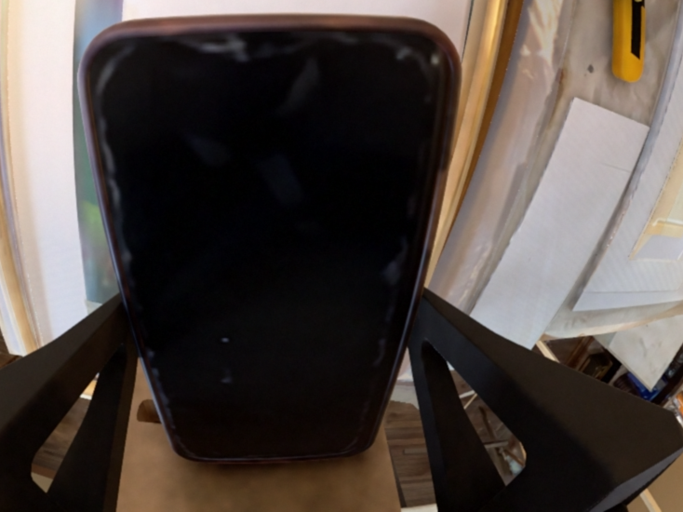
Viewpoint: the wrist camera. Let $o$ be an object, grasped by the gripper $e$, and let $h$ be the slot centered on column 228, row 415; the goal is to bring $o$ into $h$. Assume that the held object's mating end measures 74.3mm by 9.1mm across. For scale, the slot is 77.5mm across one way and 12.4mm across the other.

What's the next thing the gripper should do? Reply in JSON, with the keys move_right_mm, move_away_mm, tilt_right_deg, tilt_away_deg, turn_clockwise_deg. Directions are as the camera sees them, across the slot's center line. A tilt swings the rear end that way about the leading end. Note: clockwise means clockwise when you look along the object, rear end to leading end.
{"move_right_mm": -16.2, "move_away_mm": 21.9, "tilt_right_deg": -1, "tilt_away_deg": 1, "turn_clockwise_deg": 2}
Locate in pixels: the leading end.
(274, 455)
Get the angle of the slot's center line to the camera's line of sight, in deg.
33°
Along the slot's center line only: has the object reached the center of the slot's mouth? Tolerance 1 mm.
yes
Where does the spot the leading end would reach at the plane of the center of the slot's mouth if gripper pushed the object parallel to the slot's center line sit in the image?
(274, 456)
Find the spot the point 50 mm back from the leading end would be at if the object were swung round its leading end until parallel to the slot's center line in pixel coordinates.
(271, 381)
